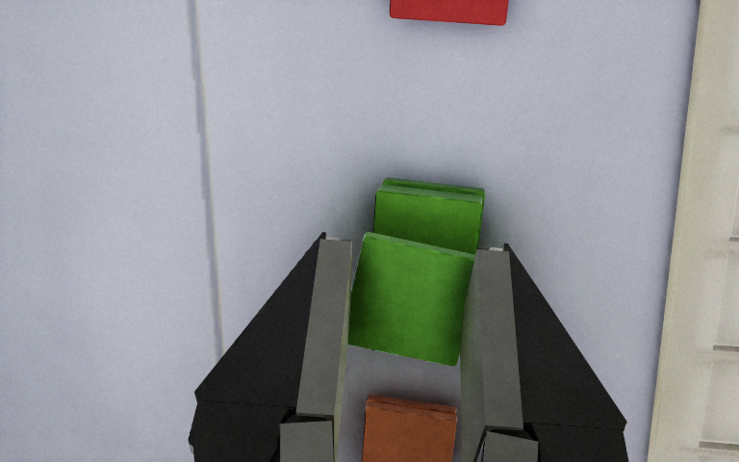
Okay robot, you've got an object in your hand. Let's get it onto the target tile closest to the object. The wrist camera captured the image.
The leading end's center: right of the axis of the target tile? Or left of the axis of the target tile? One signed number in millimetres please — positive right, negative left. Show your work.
Leading end at (411, 297), target tile at (423, 245)
Gap along the axis ≈ 28.2 mm
Pushed straight on, it lands at (425, 246)
Its miss has a component of 2.2 px right
Scale that way ≈ 4.06 px/mm
Offset = 2.2 / 4.06 = 0.5 mm
Answer: 0.5
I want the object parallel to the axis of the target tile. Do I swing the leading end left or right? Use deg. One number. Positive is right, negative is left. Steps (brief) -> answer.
Leading end at (411, 297)
10 mm back along its center line: (412, 321)
If it were straight, that would be at (405, 320)
The difference has a component of 6.6 px right
At about 5.03 px/mm, that's 6.6 / 5.03 = 1.3 mm
Its back end leans asin(1.3 / 10) = 7° that way, so its leading end points left
Answer: 7
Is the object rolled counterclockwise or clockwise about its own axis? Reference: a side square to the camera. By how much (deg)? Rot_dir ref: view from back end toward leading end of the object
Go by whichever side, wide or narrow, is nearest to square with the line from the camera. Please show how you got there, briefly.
Across its leading end, its midline runs from (352, 285) to (470, 310)
Square to the camera, that would run from (351, 298) to (472, 296)
So it's rolled about 15° clockwise
Answer: clockwise, 15°
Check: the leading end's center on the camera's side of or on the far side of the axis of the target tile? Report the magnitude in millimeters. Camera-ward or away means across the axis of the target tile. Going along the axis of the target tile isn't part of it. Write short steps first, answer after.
Leading end at (411, 297), target tile at (423, 245)
Gap along the axis ≈ 28.2 mm
Pushed straight on, it lands at (425, 246)
Its miss has a component of 0.7 px away from the camera
Scale that way ≈ 3.72 px/mm
Offset = 0.7 / 3.72 = 0.2 mm
Answer: far side, 0.2 mm
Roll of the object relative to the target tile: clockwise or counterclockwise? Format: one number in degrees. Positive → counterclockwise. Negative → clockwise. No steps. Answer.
-9
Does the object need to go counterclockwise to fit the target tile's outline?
Yes
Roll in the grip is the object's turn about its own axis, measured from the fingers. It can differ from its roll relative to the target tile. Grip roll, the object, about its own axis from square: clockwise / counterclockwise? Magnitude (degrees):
clockwise, 9°
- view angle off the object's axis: 28°
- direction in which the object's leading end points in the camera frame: [0.04, -0.38, 0.92]
